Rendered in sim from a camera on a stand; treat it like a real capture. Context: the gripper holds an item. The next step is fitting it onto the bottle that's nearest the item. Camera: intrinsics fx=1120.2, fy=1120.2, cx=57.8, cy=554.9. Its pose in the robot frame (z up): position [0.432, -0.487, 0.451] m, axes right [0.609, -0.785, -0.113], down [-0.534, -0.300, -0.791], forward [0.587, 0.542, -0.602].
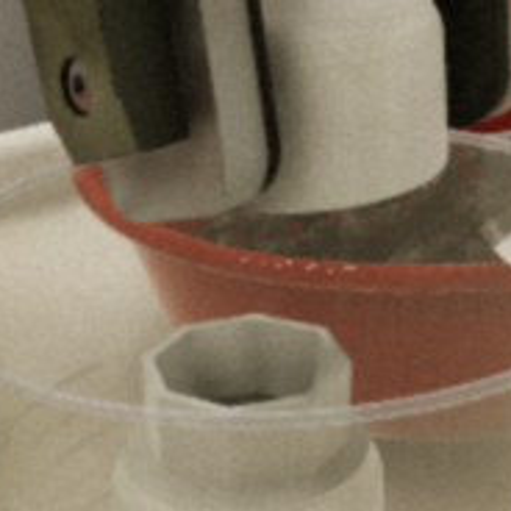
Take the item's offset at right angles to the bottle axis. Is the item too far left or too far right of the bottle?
right
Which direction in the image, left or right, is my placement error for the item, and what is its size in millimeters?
Right, 5.7 mm
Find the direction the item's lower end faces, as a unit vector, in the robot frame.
[-0.01, 0.00, -1.00]
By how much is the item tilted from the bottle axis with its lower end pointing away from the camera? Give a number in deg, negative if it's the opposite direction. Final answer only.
0
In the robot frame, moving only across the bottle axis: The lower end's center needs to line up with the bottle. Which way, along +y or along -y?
+y
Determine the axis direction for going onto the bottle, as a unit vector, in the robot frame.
[0.00, 0.00, -1.00]
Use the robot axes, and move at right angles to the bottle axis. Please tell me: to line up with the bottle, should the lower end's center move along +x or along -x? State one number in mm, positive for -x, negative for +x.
-0.5
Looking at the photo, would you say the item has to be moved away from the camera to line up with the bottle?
Yes
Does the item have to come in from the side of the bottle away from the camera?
No
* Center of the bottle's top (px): (243, 360)
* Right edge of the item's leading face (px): (446, 149)
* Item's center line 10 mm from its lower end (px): (294, 62)
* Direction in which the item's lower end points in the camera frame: [0.11, 0.80, 0.60]
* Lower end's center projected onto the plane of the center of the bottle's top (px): (290, 373)
